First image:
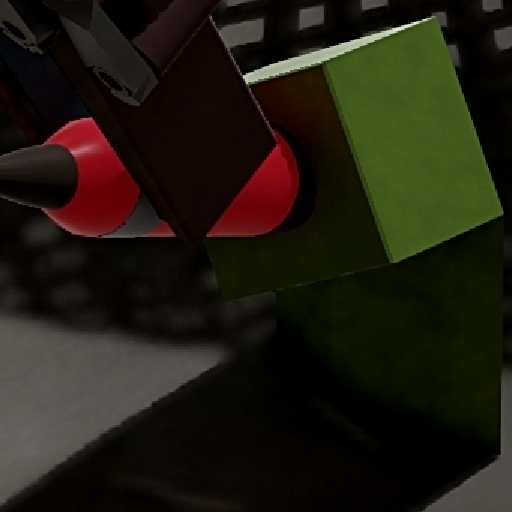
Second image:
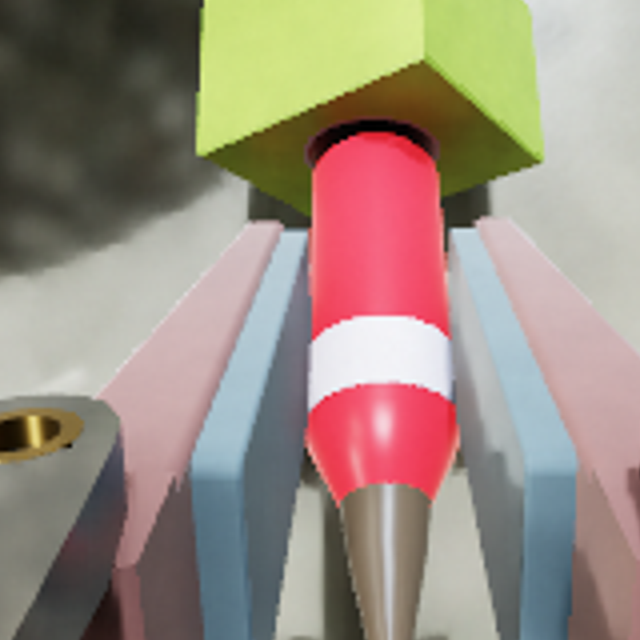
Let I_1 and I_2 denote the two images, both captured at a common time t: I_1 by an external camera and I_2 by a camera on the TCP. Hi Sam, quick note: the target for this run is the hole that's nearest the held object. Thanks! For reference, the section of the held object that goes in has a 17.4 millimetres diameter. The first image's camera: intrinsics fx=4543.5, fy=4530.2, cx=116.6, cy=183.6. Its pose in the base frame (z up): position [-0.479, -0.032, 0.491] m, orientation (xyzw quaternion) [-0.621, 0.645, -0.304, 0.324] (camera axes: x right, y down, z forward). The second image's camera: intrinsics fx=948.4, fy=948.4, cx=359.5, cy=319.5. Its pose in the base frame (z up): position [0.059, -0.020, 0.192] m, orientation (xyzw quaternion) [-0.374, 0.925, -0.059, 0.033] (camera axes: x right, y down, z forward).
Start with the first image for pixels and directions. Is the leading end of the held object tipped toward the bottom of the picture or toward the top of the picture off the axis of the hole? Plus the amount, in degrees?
down, 14°
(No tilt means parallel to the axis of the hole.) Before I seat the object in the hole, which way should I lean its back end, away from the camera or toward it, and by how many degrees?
Away from the camera, by 12 degrees.
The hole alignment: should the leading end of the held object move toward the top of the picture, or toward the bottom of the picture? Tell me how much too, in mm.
0 mm
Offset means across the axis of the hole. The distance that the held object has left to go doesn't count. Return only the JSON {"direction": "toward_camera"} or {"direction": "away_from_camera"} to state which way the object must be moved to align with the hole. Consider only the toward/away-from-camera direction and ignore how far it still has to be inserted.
{"direction": "away_from_camera"}
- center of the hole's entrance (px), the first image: (272, 175)
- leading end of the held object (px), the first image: (259, 179)
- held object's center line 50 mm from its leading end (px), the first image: (60, 176)
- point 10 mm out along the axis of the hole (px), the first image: (229, 193)
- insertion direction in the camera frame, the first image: [0.68, -0.28, 0.67]
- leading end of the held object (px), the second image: (374, 173)
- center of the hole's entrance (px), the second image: (371, 153)
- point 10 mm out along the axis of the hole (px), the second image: (373, 216)
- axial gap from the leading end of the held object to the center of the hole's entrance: 3 mm
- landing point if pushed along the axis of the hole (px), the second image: (374, 151)
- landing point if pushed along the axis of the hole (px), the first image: (274, 173)
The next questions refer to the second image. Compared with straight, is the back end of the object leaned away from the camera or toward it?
Toward the camera
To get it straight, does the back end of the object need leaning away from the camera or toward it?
Away from the camera
